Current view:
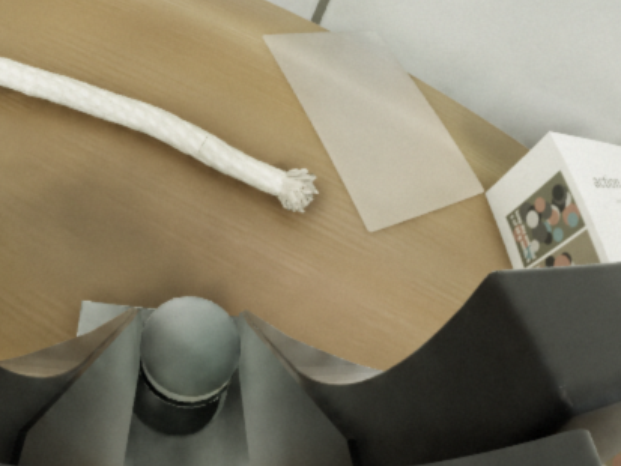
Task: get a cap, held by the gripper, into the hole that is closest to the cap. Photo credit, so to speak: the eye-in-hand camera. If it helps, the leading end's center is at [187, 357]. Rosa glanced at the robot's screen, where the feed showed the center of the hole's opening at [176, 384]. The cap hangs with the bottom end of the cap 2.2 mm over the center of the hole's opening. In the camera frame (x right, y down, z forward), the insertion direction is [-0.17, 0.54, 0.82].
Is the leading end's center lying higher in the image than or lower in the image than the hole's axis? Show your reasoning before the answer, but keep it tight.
Leading end at [187, 357], hole at [176, 384]
Gap along the axis ≈ 2.2 mm
Pushed straight in, it lands at [186, 359]
Its miss has a component of 25.4 px up in the image
Scale that way ≈ 3.2 px/mm
Offset = 25.4 / 3.2 = 7.9 mm
Final answer: Higher
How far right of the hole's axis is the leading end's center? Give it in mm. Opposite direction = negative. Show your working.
Leading end at [187, 357], hole at [176, 384]
Gap along the axis ≈ 2.2 mm
Pushed straight in, it lands at [186, 359]
Its miss has a component of 9.0 px right
Scale that way ≈ 3.32 px/mm
Offset = 9.0 / 3.32 = 2.7 mm
Final answer: +2.7
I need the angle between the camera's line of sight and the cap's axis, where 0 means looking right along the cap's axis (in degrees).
16°
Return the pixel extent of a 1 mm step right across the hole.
3.4
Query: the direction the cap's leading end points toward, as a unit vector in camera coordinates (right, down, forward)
[-0.12, 0.57, 0.82]
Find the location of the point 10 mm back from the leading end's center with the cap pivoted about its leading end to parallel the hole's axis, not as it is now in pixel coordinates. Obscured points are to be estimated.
[192, 349]
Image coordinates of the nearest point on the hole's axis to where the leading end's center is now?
[177, 382]
